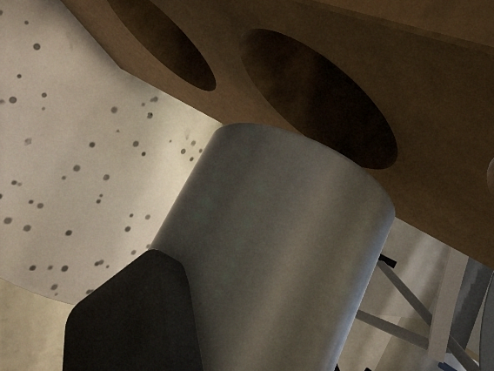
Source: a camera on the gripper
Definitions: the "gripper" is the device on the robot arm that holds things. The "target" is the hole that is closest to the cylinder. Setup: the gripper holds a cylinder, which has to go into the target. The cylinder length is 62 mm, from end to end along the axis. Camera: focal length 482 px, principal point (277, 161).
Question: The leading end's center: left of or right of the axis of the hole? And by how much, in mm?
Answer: 8.1 mm right
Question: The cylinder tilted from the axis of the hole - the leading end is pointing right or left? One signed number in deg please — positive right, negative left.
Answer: -13
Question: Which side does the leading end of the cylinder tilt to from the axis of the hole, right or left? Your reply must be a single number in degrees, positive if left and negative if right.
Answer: 13
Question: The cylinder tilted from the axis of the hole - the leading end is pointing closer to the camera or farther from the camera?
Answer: Farther
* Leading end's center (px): (302, 176)
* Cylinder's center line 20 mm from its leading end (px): (264, 260)
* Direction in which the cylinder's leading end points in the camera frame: [0.41, -0.85, 0.34]
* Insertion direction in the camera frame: [0.62, -0.75, 0.24]
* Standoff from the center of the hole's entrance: 14.9 mm
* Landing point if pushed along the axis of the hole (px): (342, 126)
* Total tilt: 14°
